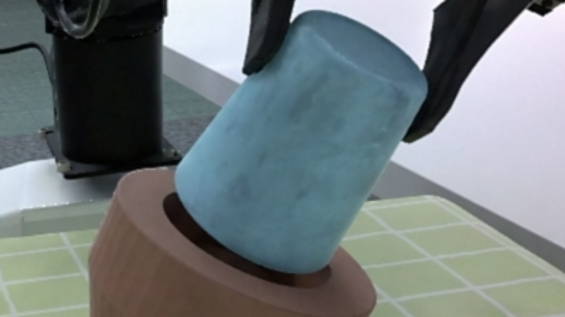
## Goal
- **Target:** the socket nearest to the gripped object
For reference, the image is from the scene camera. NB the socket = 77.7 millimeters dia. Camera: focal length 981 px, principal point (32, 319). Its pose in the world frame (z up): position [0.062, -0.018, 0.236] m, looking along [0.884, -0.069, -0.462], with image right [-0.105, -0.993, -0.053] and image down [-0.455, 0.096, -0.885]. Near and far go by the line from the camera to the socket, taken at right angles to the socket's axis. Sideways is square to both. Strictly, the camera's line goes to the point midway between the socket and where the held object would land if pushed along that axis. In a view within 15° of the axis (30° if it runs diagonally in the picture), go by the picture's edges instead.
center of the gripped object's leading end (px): (253, 212)
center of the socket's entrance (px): (247, 236)
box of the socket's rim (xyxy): [162, 190, 331, 288]
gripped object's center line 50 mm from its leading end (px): (318, 118)
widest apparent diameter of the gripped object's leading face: 178 px
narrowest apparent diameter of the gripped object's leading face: 84 px
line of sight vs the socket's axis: 70°
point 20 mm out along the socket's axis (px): (268, 195)
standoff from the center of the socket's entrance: 0.0081 m
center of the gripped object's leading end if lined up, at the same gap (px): (255, 220)
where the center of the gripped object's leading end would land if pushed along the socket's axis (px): (245, 228)
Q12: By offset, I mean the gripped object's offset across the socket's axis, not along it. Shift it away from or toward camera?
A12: Toward
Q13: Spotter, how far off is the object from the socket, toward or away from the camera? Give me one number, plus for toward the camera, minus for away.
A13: -8.4 mm
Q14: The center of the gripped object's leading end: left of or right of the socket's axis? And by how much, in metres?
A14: left, 0.0024 m
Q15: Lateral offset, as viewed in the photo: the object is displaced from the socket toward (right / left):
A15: Left
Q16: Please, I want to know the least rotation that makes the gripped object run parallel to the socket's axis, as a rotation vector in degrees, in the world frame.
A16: [-2, 11, 4]
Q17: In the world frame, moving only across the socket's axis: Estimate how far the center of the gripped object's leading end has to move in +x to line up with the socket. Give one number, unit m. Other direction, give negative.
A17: -0.0086
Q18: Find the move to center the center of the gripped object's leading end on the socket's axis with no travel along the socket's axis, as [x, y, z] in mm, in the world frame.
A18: [-8.6, 1.7, -0.2]
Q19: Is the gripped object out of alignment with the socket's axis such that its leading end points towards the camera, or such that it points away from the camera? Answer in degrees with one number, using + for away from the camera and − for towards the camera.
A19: 9
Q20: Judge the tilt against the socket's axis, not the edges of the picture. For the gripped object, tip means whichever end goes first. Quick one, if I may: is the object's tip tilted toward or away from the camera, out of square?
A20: Away
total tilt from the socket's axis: 12°
